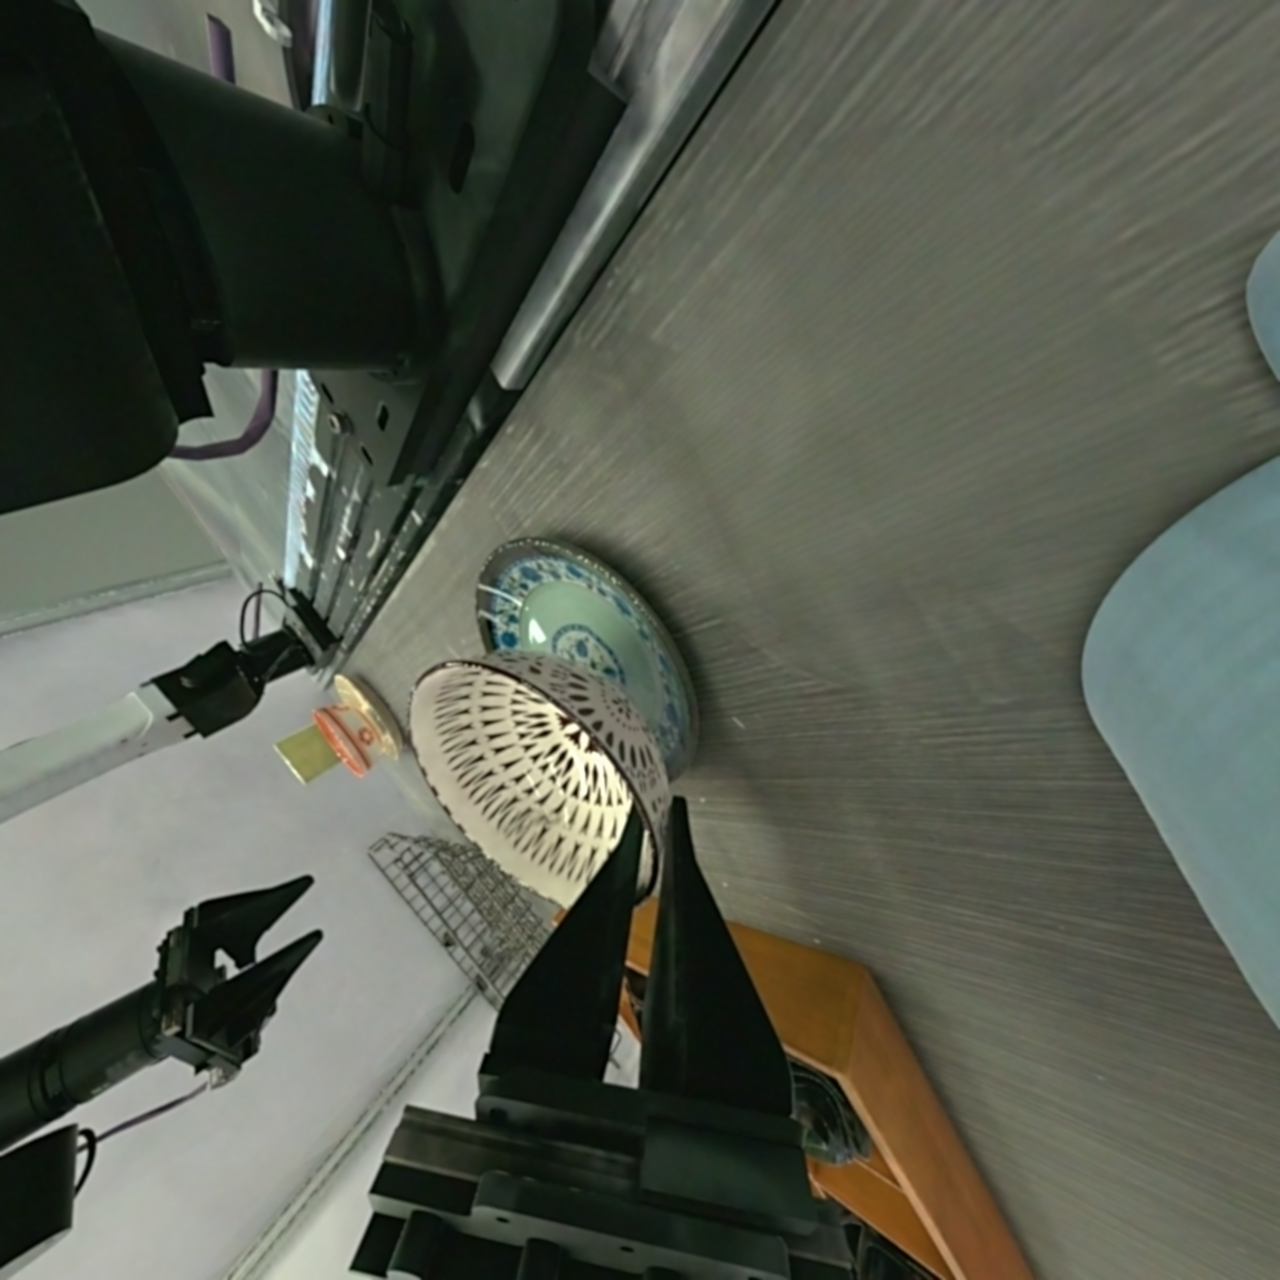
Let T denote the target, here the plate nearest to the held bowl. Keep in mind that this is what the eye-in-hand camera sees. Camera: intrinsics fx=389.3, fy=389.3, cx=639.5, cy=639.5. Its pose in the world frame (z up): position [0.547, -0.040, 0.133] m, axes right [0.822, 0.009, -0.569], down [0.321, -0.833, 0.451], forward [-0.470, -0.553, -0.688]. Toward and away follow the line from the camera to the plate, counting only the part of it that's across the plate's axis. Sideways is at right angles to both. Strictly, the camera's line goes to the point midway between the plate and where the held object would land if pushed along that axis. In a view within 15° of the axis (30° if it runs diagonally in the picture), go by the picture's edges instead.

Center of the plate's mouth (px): (568, 679)
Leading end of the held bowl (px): (602, 712)
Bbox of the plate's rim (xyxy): [478, 546, 687, 787]
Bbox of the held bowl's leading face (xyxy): [562, 668, 645, 752]
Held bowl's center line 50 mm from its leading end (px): (535, 781)
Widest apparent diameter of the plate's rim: 278 px
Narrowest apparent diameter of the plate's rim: 155 px
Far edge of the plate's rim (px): (526, 720)
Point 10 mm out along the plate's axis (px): (555, 689)
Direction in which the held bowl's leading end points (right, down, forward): [0.45, -0.40, 0.80]
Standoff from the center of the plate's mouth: 8.0 mm
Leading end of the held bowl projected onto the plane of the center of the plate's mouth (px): (612, 703)
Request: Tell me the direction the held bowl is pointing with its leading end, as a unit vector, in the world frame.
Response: [-0.14, -0.11, -0.98]
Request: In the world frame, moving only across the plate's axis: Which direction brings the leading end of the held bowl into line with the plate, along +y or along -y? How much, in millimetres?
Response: +y, 1.1 mm
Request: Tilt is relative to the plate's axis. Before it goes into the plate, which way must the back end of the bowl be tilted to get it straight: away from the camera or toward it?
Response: The back end must be tilted 10° away from the camera.
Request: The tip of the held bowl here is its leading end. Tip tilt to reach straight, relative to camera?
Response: 10° toward the camera.
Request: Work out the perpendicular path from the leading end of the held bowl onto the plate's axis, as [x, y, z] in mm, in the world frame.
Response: [-29.8, 1.1, 0.0]
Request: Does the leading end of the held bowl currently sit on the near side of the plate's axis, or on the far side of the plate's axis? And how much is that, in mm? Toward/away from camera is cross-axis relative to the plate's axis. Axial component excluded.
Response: Near side, 17.8 mm
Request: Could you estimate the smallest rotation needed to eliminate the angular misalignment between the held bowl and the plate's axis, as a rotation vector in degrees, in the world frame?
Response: [6, -8, 0]
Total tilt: 10°
